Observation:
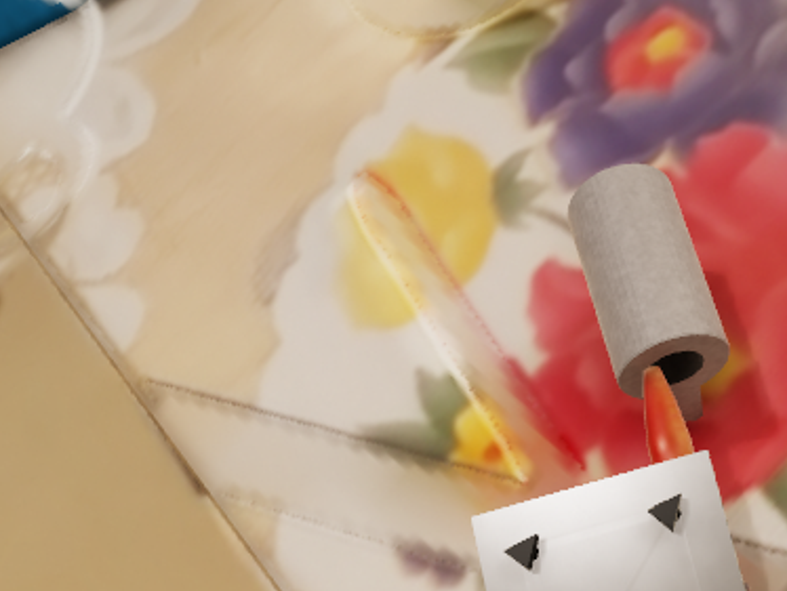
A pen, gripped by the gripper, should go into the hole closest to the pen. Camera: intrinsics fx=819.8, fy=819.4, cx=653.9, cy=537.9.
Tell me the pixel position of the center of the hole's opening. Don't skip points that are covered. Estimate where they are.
(674, 368)

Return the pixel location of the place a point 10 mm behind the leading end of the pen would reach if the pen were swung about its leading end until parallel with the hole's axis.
(663, 405)

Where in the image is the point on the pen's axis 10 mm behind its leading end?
(660, 407)

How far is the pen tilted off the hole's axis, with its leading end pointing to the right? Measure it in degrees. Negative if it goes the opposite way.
4

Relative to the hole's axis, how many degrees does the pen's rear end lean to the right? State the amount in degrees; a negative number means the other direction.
-4

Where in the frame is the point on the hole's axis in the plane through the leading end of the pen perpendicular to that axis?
(675, 373)

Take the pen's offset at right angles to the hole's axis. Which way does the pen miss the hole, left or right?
left

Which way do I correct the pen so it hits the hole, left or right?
right

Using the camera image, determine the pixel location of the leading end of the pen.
(651, 370)

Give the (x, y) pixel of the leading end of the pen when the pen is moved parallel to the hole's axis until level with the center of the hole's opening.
(650, 366)

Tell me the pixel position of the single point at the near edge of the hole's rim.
(670, 353)

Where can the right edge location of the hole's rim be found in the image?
(704, 358)

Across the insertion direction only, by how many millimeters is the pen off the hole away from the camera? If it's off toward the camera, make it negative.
-5.2 mm

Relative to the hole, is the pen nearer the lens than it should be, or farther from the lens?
Nearer
